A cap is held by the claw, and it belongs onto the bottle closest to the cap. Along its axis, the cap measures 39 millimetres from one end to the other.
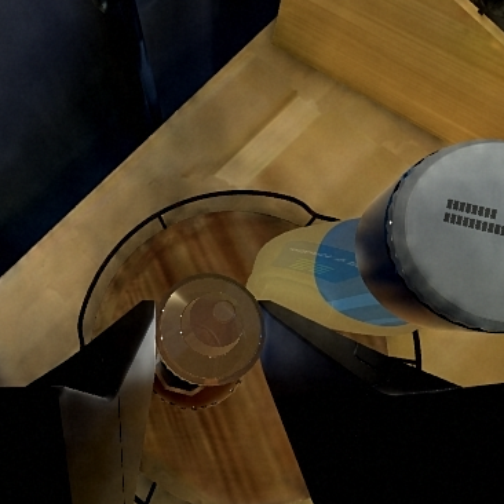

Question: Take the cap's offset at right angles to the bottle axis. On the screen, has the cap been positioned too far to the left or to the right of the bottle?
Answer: It has been positioned too far to the right.
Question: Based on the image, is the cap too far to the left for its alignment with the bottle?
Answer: No
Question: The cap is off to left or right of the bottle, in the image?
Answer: Right
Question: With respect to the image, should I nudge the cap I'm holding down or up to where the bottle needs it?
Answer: down
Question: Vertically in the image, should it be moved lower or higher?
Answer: Lower
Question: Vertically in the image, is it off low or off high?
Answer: High
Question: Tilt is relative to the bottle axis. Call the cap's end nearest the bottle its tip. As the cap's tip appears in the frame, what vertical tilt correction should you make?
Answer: Tip tilted up
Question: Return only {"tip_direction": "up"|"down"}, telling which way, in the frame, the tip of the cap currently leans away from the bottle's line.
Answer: {"tip_direction": "down"}
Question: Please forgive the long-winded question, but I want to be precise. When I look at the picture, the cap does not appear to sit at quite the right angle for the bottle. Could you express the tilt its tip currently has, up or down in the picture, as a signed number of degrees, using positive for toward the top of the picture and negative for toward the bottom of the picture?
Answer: -8°
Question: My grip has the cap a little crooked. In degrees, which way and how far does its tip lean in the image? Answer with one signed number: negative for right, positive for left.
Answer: 8°
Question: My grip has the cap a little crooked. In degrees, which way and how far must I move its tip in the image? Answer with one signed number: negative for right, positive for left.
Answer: -8°
